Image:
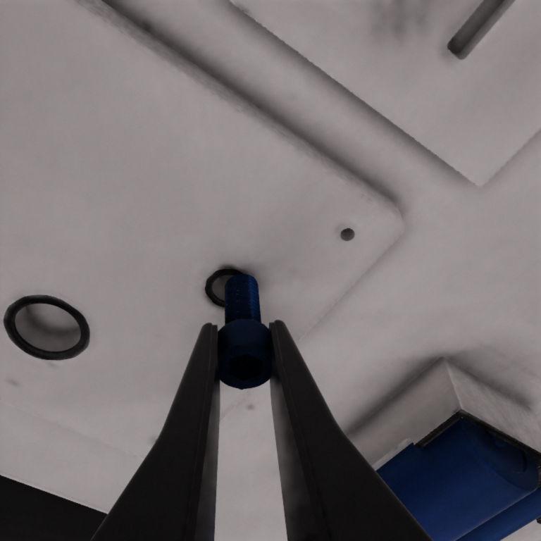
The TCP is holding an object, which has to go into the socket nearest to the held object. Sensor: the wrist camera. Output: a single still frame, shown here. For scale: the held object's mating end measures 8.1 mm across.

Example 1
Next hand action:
Tilt the object's rear end 3.8° to the left, pivoting on its leading end. Move the object 3 mm to the left and 3 mm further from the camera. Then guide it straight in.
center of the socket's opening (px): [229, 289]
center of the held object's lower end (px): [241, 286]
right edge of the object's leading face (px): [258, 286]
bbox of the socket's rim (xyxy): [211, 275, 247, 303]
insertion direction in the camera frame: [0.00, -0.56, 0.83]
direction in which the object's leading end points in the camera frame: [-0.07, -0.56, 0.82]
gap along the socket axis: 2 mm
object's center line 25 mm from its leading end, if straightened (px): [236, 356]
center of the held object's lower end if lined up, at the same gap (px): [229, 293]
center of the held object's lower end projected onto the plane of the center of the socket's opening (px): [241, 281]
